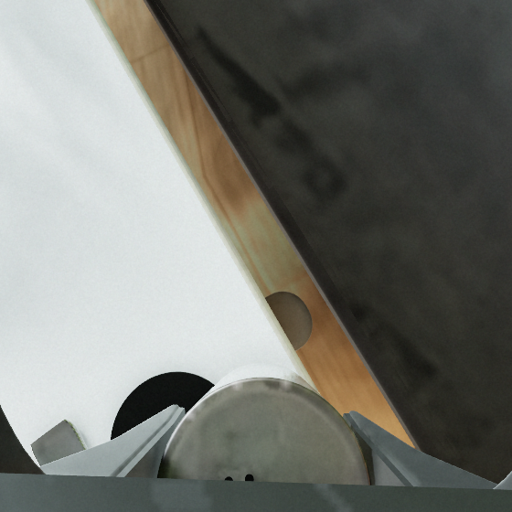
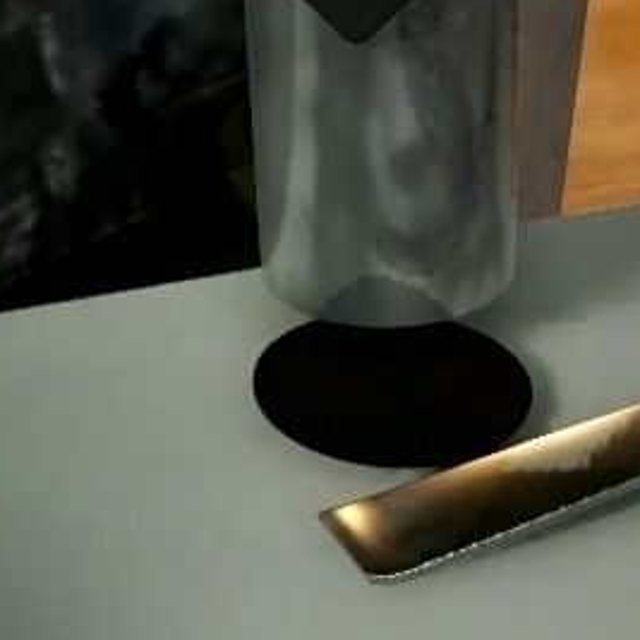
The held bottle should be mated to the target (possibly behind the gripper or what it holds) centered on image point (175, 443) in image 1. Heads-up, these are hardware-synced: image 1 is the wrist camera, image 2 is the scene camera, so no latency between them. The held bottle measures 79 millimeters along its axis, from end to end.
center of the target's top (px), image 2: [392, 379]
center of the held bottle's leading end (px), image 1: [262, 433]
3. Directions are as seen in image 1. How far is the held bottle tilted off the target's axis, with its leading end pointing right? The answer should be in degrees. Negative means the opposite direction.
-1
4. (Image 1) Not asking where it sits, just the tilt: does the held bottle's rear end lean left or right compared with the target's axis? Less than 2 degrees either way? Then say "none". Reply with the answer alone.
none
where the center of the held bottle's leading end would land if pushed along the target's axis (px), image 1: [263, 431]
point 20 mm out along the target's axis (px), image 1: [163, 462]
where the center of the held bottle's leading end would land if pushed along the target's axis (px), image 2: [386, 288]
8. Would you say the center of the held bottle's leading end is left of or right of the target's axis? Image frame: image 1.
right
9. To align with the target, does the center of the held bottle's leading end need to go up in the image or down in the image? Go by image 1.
down
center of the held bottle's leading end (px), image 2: [387, 266]
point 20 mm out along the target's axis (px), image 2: [404, 225]
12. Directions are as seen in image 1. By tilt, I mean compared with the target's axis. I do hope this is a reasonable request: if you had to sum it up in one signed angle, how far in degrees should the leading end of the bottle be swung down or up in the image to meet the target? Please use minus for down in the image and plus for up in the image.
+4°
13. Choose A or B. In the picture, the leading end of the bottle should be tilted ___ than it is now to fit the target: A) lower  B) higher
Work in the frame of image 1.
B
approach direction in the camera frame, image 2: [-0.05, 0.82, 0.57]
